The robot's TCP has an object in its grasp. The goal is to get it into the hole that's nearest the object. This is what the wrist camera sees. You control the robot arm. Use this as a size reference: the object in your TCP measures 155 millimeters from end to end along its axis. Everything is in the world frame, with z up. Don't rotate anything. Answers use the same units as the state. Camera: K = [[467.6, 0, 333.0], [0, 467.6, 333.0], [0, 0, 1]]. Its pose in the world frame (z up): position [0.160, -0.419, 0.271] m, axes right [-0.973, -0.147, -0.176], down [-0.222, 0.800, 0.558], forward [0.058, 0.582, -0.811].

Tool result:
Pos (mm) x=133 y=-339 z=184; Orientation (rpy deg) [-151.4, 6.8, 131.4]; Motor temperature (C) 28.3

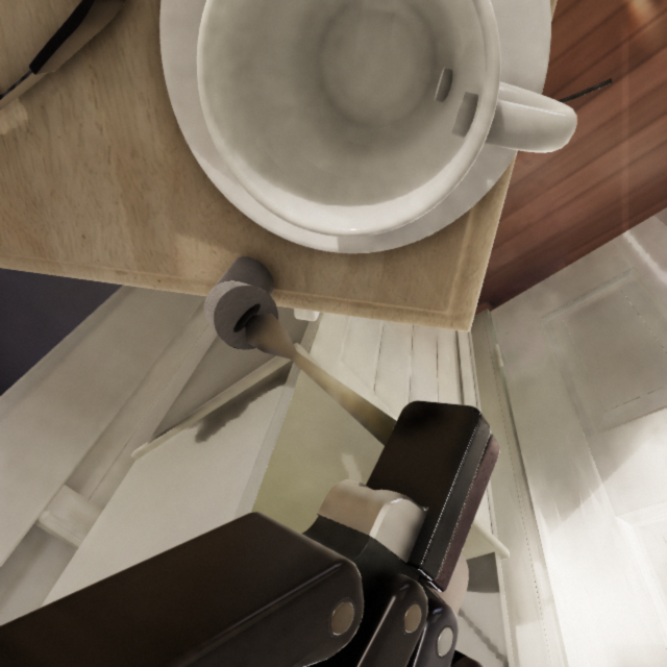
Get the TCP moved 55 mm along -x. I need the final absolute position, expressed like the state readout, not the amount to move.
x=78 y=-339 z=184
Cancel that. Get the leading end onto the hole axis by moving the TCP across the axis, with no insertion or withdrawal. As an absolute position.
x=134 y=-340 z=184
